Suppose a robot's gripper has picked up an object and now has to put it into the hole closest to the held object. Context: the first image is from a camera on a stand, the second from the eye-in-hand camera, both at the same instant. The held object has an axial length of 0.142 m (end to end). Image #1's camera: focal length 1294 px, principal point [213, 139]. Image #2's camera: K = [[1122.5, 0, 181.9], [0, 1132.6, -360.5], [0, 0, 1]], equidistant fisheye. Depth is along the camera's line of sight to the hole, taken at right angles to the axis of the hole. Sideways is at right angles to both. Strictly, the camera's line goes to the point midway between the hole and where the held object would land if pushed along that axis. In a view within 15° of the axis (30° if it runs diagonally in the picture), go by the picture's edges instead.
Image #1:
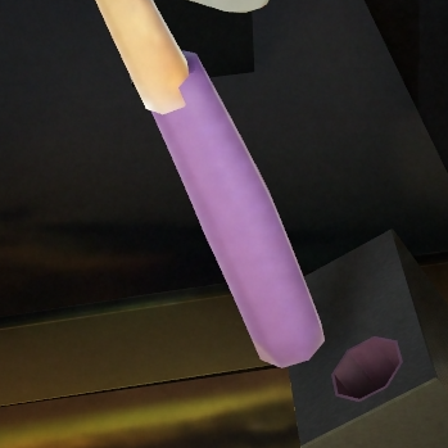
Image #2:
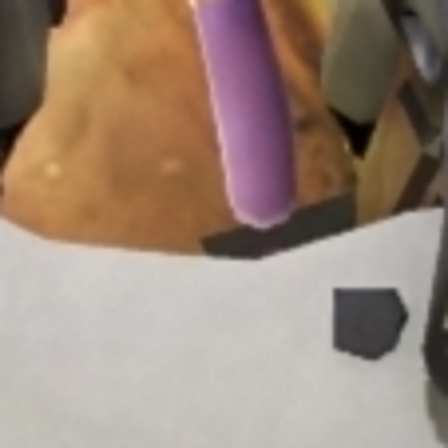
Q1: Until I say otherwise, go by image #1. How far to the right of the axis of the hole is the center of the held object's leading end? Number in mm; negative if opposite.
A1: -7.4

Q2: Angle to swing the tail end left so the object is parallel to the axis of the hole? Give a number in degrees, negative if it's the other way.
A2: 13.0

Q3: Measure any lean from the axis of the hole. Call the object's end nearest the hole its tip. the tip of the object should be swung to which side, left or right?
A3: right

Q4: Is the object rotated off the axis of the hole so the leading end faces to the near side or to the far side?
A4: far side

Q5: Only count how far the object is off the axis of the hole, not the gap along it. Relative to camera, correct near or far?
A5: Near

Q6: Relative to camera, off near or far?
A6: Far

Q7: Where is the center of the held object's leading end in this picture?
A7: [290, 340]

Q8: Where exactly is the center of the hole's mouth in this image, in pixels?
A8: [366, 368]

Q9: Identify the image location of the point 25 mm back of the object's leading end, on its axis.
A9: [250, 240]

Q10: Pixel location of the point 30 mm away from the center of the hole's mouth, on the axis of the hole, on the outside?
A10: [279, 260]

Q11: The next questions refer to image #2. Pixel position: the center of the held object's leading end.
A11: [263, 200]

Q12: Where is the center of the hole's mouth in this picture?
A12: [273, 274]

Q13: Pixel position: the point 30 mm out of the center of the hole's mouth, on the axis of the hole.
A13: [260, 160]

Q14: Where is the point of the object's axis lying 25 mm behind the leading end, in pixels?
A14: [255, 127]

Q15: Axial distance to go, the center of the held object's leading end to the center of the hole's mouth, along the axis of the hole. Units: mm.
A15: 12.1 mm

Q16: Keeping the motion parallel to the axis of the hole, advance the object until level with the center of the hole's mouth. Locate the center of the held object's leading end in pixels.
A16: [268, 243]

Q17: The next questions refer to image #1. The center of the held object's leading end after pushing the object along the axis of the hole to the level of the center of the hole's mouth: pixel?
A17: [325, 381]
